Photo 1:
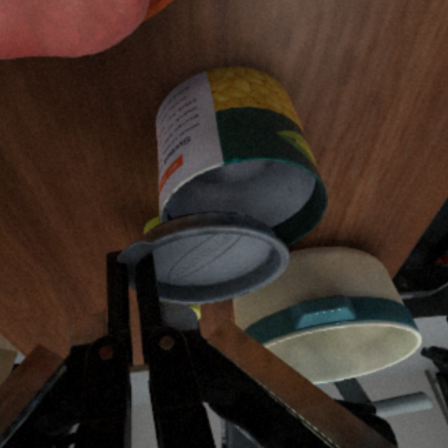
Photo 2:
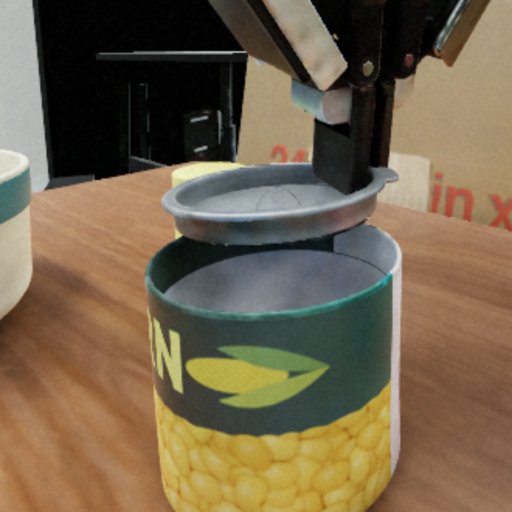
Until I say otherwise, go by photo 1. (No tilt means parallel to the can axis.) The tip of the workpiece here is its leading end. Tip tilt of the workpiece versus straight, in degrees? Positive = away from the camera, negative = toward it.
-1.6°
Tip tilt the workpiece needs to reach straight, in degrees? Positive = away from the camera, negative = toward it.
+1.6°
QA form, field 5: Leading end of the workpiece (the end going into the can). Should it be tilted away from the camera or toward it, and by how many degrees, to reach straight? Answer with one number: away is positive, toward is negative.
1.6°
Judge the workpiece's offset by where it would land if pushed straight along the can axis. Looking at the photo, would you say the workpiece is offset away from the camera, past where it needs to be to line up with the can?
Yes
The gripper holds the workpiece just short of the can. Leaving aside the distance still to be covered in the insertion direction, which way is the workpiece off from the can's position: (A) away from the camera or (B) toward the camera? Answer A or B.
A
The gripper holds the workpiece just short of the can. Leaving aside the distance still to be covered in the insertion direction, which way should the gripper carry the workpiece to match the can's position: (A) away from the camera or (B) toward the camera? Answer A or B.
B
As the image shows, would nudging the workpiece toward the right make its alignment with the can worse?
No
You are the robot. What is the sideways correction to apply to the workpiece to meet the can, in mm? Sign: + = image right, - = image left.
+18.0 mm
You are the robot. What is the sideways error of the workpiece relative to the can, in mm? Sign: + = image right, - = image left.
-18.0 mm
